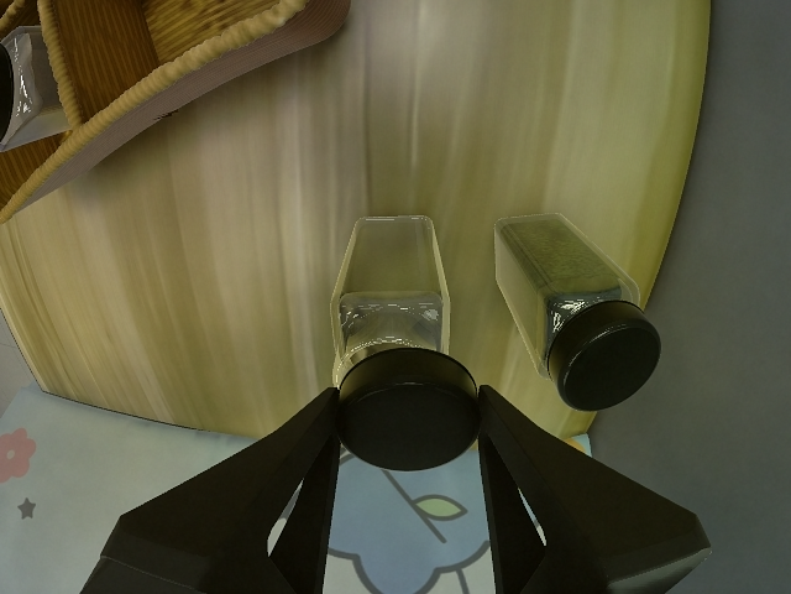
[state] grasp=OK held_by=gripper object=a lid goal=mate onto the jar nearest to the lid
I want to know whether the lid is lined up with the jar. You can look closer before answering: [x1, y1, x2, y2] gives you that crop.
[250, 220, 540, 510]
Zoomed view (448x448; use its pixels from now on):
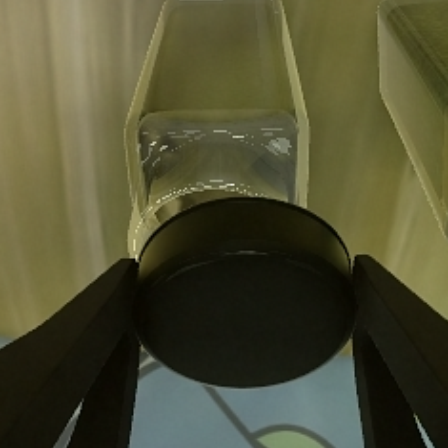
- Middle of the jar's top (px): [216, 252]
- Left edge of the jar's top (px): [126, 249]
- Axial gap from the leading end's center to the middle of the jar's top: 6.1 mm
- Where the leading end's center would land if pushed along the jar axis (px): [243, 259]
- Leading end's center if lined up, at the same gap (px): [215, 272]
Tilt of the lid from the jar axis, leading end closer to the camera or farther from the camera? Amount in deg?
Farther, 1°
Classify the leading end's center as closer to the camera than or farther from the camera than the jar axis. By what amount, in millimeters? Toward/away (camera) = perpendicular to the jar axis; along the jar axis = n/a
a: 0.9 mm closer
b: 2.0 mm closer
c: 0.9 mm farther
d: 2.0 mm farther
d
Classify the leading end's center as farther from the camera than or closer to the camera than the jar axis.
Farther
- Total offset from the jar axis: 6.1 mm
